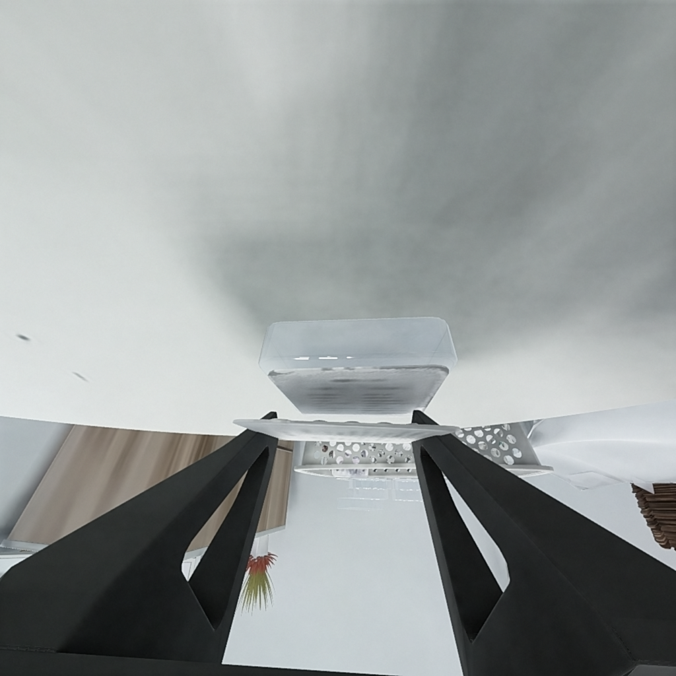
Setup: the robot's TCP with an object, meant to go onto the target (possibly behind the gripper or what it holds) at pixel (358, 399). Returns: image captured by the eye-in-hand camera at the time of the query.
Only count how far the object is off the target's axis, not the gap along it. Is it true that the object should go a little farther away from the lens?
Yes
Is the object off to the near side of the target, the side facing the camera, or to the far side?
near
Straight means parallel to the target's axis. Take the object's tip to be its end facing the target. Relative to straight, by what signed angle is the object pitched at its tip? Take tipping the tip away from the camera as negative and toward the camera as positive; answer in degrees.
+5.0°
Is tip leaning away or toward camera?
toward
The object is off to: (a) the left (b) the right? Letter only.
a
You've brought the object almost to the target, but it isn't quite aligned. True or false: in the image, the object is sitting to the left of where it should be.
True
